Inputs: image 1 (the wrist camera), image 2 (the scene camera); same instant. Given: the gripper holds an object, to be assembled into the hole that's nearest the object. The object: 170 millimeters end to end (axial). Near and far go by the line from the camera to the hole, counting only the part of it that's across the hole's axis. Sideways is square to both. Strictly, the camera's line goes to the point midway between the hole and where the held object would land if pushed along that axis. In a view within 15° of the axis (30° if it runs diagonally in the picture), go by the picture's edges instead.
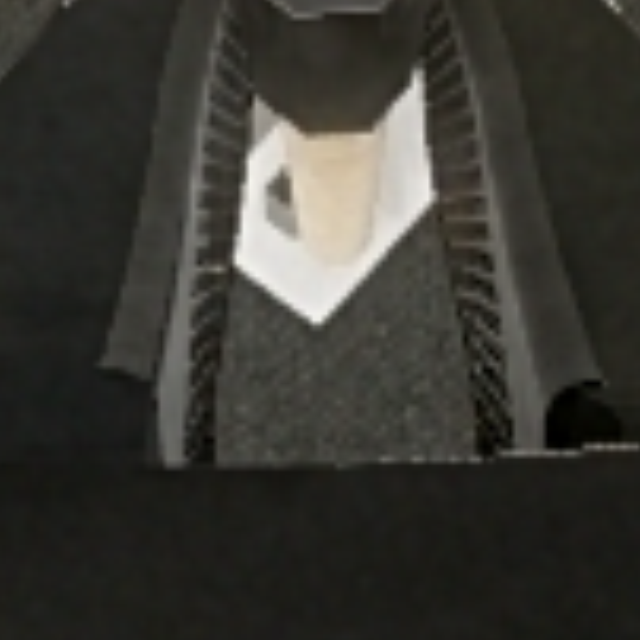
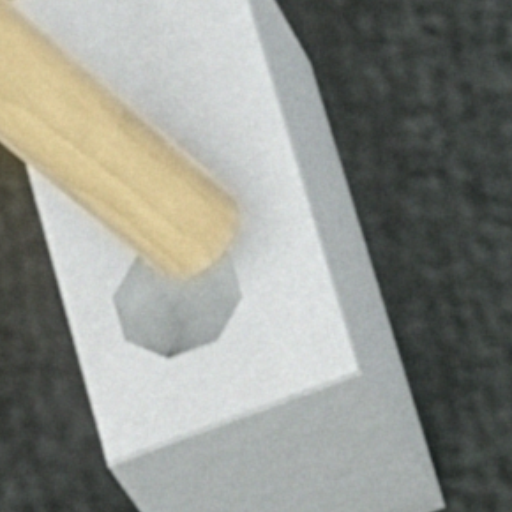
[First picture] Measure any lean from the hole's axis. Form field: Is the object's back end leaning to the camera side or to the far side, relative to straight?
The back end leans 26° to the camera side.
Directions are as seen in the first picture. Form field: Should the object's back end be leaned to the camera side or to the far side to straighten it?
The back end should be leaned 26° to the far side.
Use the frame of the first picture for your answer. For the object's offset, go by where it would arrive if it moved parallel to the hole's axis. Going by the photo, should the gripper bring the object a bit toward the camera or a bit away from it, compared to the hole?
A bit toward the camera, 3.6 mm.
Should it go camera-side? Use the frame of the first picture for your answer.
Yes.
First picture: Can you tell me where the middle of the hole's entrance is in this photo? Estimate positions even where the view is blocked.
(304, 200)
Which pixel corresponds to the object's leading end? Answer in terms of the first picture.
(336, 234)
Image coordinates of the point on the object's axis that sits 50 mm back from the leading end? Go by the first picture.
(335, 190)
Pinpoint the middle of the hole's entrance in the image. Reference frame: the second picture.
(177, 296)
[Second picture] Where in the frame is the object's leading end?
(202, 237)
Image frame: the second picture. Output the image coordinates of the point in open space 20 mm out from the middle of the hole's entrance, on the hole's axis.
(118, 207)
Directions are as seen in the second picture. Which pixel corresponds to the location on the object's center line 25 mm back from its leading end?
(39, 101)
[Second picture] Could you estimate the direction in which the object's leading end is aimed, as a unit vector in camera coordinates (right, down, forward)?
[0.67, 0.52, 0.53]
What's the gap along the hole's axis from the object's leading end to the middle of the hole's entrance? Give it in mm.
8.1 mm
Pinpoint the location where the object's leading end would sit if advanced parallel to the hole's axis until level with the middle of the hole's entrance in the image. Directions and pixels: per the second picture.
(225, 273)
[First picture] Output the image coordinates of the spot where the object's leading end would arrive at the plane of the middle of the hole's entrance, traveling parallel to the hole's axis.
(333, 218)
